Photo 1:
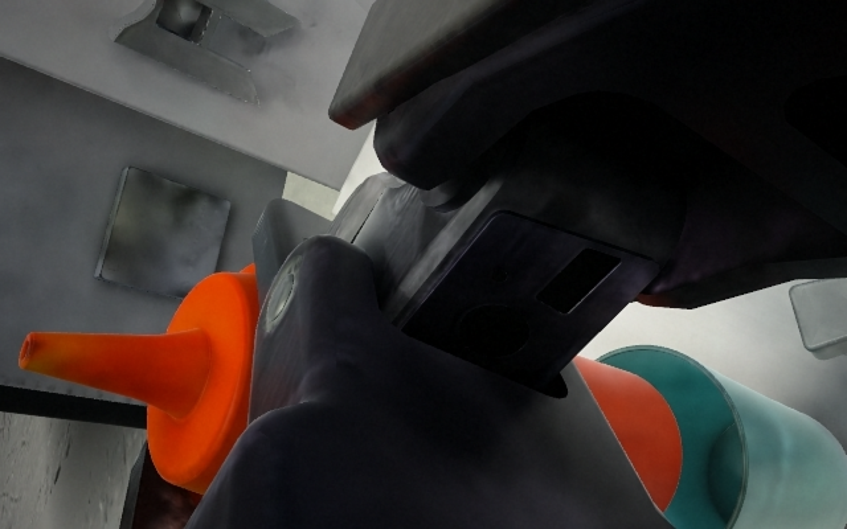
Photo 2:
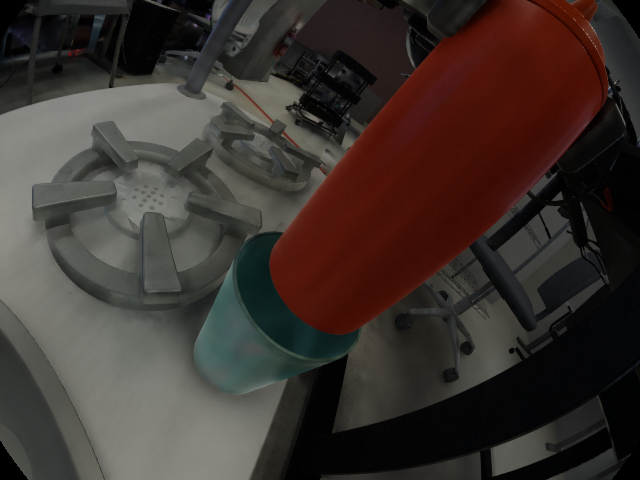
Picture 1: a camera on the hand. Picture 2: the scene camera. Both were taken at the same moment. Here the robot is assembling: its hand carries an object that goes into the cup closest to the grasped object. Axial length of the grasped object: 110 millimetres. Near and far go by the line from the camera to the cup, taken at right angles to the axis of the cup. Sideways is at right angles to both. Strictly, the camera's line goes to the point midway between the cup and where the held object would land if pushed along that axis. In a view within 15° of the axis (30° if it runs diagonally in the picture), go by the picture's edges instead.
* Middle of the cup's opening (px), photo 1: (635, 455)
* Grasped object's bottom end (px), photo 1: (607, 452)
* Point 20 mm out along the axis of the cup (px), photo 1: (578, 445)
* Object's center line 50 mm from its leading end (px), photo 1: (428, 418)
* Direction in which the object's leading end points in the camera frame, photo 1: [0.74, 0.27, 0.62]
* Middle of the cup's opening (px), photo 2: (305, 289)
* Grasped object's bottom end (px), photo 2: (321, 282)
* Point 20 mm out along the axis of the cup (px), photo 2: (346, 249)
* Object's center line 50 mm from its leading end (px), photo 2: (455, 148)
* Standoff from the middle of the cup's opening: 7 mm
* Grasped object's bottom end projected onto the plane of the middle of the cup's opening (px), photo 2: (307, 294)
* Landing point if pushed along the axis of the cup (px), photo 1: (627, 455)

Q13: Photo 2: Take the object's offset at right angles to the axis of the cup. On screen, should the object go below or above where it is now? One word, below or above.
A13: above

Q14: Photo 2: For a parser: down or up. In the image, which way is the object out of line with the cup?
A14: down

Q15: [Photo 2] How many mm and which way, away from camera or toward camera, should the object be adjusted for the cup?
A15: 1 mm away from the camera.

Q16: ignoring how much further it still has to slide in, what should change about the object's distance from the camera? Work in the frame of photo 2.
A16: make it farther

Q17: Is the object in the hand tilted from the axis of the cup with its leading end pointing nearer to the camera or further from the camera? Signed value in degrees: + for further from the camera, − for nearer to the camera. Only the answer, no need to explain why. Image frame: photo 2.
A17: 0.6

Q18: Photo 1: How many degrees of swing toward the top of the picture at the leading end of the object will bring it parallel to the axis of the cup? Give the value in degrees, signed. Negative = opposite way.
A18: 0.5

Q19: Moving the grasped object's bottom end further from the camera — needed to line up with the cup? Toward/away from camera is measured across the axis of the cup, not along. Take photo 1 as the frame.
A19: No

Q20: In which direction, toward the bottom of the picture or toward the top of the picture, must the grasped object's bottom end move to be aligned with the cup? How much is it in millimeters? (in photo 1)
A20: 0 mm
